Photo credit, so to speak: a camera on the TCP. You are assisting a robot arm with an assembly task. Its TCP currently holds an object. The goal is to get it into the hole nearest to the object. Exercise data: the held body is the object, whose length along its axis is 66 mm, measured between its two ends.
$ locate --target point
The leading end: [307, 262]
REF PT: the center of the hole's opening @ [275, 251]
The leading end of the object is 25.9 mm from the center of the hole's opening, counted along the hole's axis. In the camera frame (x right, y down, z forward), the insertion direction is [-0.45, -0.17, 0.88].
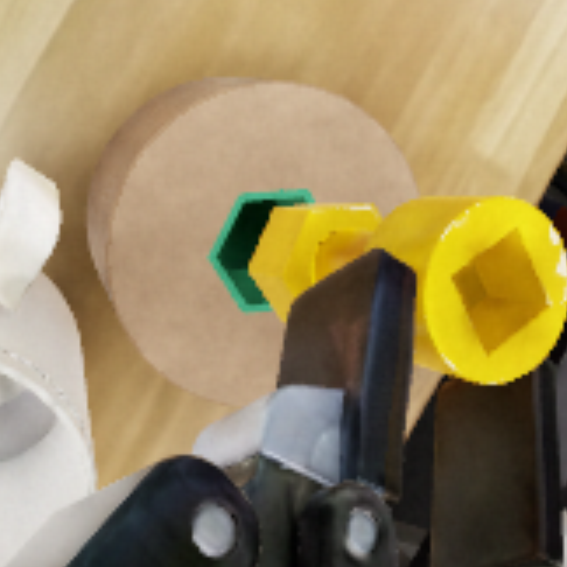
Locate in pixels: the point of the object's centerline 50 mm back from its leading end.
[441, 284]
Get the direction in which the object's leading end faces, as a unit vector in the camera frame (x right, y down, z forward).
[-0.54, -0.02, 0.84]
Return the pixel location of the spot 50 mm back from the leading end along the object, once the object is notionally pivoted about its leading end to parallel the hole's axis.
[413, 330]
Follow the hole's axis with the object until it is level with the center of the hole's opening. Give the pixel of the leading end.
[271, 238]
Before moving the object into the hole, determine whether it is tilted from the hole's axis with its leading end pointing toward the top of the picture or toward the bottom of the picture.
Down
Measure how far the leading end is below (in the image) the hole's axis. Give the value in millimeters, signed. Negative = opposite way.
-3.3
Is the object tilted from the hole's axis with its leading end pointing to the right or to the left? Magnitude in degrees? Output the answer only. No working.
Left, 6°
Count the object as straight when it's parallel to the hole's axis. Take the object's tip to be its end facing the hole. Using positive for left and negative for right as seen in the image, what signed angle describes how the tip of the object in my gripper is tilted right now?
6°
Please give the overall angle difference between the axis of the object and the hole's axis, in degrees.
10°
